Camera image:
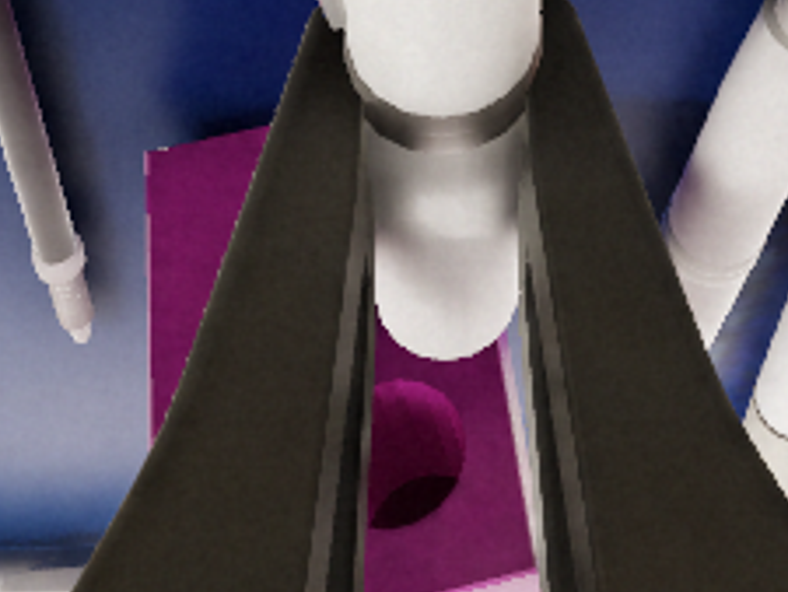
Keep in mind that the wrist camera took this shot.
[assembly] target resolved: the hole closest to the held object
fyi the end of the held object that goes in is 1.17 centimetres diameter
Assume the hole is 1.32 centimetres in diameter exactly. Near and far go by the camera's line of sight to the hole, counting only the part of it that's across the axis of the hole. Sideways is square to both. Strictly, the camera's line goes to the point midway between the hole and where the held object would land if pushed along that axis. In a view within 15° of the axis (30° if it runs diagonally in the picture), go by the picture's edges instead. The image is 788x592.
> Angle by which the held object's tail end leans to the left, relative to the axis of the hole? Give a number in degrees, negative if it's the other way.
-5
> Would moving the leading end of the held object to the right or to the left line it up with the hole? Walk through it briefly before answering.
Leading end at (447, 287), hole at (393, 452)
Gap along the axis ≈ 26.9 mm
Pushed straight in, it lands at (484, 417)
Its miss has a component of 97.8 px to the right
Scale that way ≈ 11.4 px/mm
Offset = 97.8 / 11.4 = 8.6 mm
So: left
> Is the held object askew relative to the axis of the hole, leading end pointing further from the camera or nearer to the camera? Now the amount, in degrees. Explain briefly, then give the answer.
Leading end at (447, 287)
30 mm back along its center line: (442, 116)
If it were straight, that would be at (391, 88)
The difference has a component of 43.0 px nearer to the camera
At about 12.9 px/mm, that's 43.0 / 12.9 = 3.3 mm
Its tail end leans asin(3.3 / 30) = 6° that way, so its leading end points further from the camera
So: further, 6°
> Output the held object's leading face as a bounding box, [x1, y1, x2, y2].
[376, 218, 518, 360]
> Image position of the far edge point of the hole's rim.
(372, 385)
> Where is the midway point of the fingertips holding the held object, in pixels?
(444, 34)
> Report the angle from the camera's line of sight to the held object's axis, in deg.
21°
